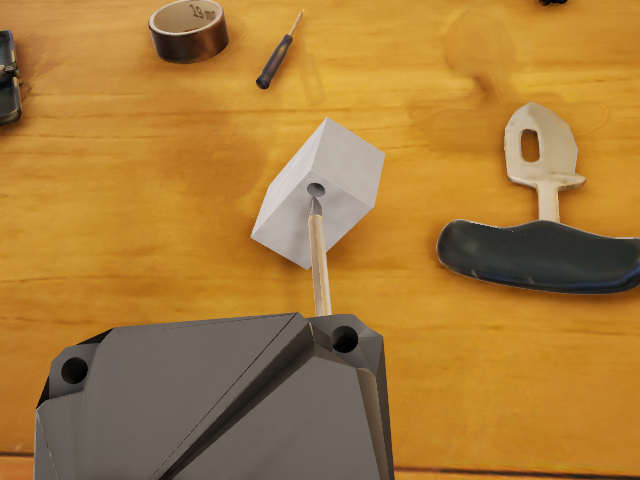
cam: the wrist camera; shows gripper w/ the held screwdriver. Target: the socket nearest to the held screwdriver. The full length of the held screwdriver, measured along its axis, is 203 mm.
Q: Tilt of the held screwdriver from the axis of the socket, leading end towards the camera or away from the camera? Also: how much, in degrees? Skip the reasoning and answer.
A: Towards, 4°

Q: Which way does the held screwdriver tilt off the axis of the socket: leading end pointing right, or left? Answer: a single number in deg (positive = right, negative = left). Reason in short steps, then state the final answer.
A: Leading end at (313, 196)
30 mm back along its center line: (319, 268)
If it were straight, that would be at (294, 259)
The difference has a component of 26.5 px right
At about 3.12 px/mm, that's 26.5 / 3.12 = 8.5 mm
Its tail end leans asin(8.5 / 30) = 16° that way, so its leading end points left
Answer: -16

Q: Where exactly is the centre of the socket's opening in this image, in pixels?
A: (316, 190)

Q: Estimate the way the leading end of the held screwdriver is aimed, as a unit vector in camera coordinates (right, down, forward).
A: [-0.07, -0.80, 0.59]

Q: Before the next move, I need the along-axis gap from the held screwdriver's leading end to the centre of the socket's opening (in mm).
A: 3.3 mm

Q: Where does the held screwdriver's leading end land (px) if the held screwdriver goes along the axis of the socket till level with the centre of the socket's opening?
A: (315, 190)
